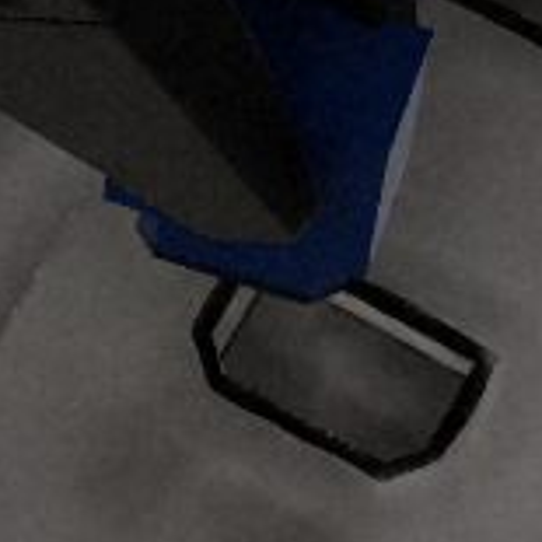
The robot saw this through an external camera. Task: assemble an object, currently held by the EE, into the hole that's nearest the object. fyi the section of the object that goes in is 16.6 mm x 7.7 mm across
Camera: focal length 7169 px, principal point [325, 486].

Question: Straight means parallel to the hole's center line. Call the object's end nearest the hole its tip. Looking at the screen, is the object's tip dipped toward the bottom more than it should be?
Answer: Yes

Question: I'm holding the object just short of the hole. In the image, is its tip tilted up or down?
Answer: Down

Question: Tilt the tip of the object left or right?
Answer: Right

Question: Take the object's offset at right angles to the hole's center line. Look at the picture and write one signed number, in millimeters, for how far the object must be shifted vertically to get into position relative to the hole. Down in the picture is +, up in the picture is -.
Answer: +4 mm

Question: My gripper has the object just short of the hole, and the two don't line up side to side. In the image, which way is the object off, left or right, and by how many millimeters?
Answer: Left, 5 mm

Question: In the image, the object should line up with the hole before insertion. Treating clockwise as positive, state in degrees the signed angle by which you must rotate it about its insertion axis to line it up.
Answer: +13°

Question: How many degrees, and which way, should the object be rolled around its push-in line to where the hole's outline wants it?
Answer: 13° clockwise.
